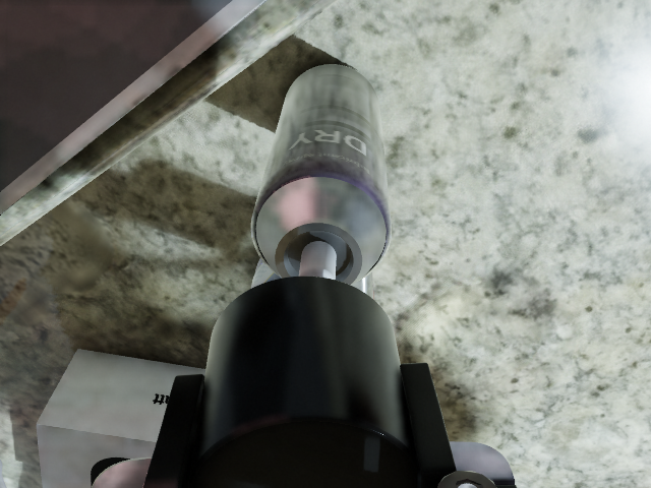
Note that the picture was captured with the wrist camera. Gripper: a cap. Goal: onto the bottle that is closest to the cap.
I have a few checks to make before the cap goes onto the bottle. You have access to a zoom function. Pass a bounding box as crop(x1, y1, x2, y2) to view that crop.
crop(180, 210, 450, 480)
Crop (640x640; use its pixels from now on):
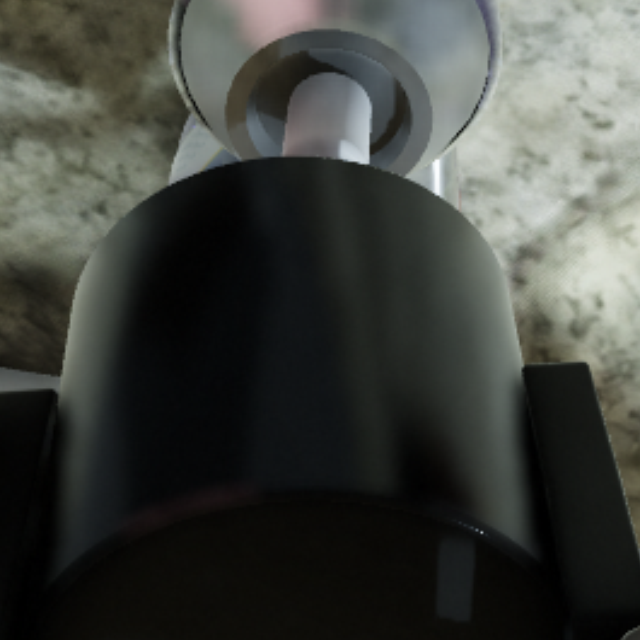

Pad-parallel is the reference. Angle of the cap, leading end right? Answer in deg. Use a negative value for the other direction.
-1

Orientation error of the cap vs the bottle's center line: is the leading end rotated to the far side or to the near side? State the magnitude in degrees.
1 degree to the near side

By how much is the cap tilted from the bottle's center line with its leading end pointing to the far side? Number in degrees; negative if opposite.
-1

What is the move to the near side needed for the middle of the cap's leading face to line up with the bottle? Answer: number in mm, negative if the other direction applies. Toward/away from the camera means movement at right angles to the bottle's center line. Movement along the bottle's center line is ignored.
-0.4

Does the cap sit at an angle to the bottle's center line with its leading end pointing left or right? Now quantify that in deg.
5 degrees left

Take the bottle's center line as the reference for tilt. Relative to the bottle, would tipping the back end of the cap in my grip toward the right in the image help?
No

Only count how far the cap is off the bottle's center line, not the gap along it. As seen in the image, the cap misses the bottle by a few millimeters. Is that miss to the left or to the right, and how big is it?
To the left, 2.0 mm

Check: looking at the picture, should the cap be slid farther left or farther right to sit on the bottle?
Farther right
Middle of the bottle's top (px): (323, 176)
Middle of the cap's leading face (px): (292, 329)
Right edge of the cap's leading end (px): (508, 337)
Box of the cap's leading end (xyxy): [72, 156, 510, 477]
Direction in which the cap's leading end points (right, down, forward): [-0.04, -0.56, 0.83]
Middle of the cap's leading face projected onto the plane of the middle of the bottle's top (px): (309, 172)
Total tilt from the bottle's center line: 5 degrees
